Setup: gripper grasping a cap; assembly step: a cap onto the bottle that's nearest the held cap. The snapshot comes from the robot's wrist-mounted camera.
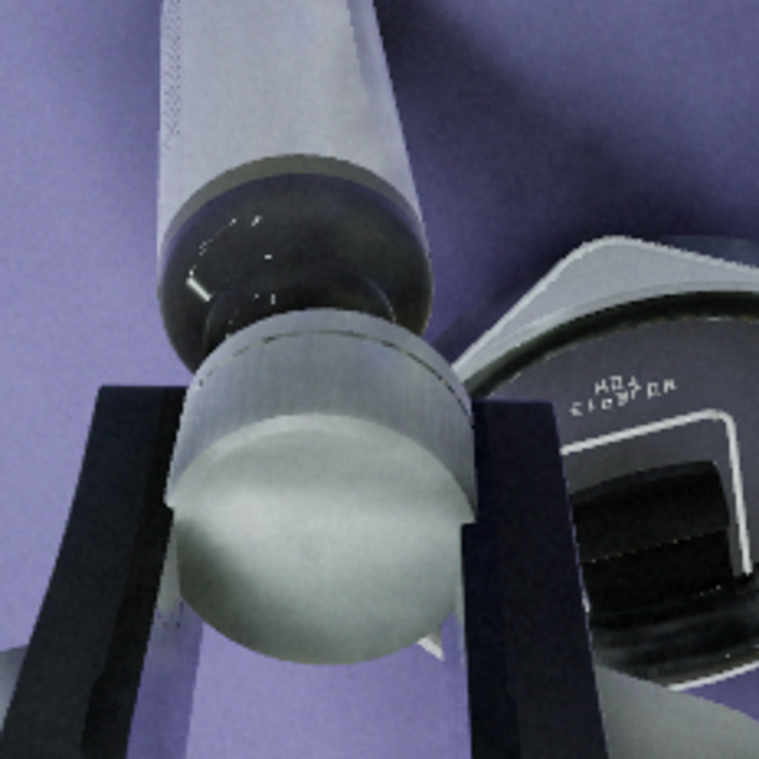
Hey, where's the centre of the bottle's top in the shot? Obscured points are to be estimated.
[304, 372]

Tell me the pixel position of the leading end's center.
[326, 436]

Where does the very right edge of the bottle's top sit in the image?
[402, 360]

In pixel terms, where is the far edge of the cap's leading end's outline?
[337, 553]

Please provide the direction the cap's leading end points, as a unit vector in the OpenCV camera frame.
[0.08, -0.51, 0.86]

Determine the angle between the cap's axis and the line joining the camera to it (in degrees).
33

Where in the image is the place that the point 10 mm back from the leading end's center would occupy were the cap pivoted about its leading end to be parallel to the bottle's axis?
[338, 535]

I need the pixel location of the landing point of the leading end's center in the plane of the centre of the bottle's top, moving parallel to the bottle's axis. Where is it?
[313, 329]

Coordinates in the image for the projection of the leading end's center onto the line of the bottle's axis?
[315, 479]

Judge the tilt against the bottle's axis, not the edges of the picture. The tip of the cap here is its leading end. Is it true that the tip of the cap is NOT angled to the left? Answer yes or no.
yes

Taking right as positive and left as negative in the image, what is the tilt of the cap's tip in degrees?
6°

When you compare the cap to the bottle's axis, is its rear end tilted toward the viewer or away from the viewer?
Toward

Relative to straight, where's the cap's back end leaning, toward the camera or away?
It's leaning toward the camera.

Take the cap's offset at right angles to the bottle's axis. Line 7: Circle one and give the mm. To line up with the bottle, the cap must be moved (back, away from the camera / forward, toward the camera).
Back, away from the camera, 4.3 mm

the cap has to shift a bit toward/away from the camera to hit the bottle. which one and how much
away, 4.3 mm
